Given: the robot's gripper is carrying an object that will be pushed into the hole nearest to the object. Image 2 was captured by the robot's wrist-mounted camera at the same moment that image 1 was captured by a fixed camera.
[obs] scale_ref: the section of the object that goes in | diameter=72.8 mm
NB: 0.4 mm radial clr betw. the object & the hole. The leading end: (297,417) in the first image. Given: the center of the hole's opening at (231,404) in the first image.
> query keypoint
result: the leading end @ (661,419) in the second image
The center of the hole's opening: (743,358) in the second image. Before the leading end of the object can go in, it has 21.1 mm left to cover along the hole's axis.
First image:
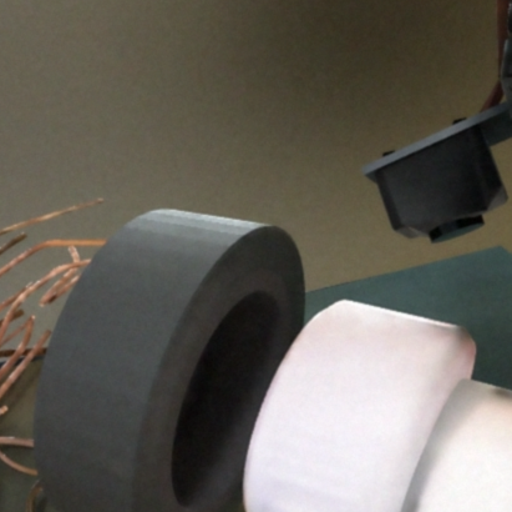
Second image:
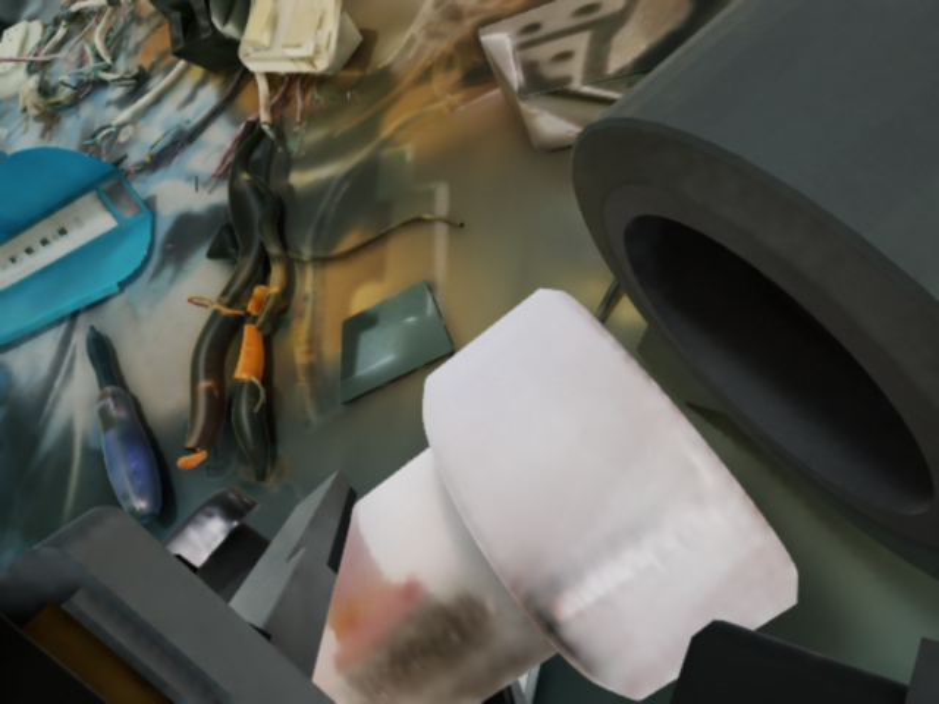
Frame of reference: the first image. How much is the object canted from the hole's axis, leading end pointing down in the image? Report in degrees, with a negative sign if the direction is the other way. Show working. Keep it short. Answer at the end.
Leading end at (297,417)
30 mm back along its center line: (405,455)
If it were straight, that would be at (406,453)
The difference has a component of 2.2 px down in the image
At about 3.7 px/mm, that's 2.2 / 3.7 = 0.6 mm
Its rear end leans asin(0.6 / 30) = 1° that way, so its leading end points up in the image
=> -1
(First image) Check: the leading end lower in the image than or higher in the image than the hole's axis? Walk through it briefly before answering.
Leading end at (297,417), hole at (231,404)
Gap along the axis ≈ 21.1 mm
Pushed straight in, it lands at (232,396)
Its miss has a component of 8.0 px up in the image
Scale that way ≈ 3.15 px/mm
Offset = 8.0 / 3.15 = 2.5 mm
=> Higher
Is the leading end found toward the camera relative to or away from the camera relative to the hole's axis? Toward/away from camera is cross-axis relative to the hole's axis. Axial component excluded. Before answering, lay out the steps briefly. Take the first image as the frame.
The first image: leading end at (297,417), hole at (231,404)
The second image: leading end at (661,419), hole at (743,358)
Let g be the gap along the axis, d the offset away from the first image's camera, and s the offset downward in the first image
s ≈ -2.5 mm
In the first image it looks 19.1 mm out along the axis: 0.94 g + 0.34 d = 19.1
In the second image it looks 0.0 mm across the axis (down is positive): 0.76 d - 0.65 s = 0.0
Solving: g = 21.1 mm, d = -2.1 mm
=> Toward
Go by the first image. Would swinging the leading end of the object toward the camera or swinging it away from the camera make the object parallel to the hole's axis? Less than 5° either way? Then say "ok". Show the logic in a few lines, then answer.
If it were straight, the object would be seen about 75° from end-on
It's seen about 74° from end-on
Its rear end leans 75 - 74 = 1° toward the camera, so its leading end points away from the camera
=> ok
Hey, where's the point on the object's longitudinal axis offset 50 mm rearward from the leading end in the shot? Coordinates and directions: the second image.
(469,555)
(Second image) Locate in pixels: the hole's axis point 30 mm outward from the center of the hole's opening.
(625,446)
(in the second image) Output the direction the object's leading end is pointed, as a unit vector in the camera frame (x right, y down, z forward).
[0.78, -0.61, -0.13]
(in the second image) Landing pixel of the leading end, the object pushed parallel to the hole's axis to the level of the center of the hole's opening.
(747,355)
